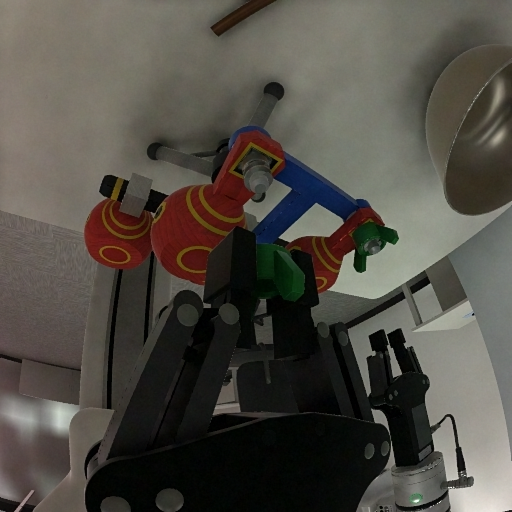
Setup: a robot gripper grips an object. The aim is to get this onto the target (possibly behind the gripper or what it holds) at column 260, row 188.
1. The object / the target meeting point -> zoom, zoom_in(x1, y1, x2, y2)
zoom_in(150, 110, 370, 330)
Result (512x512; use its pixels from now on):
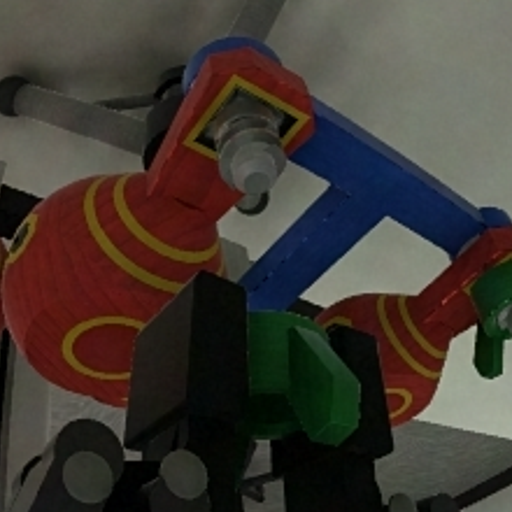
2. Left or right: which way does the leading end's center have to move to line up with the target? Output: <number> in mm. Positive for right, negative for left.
3.3
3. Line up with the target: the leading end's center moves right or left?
right
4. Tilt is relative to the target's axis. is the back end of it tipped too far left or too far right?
left
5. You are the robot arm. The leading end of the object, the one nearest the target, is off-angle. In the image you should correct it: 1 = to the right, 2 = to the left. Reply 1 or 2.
2
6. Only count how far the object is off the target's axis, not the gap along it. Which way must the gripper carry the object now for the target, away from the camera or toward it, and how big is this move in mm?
Toward the camera, 7.3 mm.
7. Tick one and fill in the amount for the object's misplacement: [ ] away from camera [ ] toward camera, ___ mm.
Away from camera, 7.3 mm
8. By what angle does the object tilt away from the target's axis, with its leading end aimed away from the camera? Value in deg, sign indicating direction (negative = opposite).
-4
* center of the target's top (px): (256, 183)
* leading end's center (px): (264, 343)
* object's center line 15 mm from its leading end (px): (267, 444)
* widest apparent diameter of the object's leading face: 129 px
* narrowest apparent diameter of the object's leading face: 65 px
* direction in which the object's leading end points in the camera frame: [-0.01, -0.87, 0.50]
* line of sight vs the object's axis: 60°
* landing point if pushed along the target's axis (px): (242, 219)
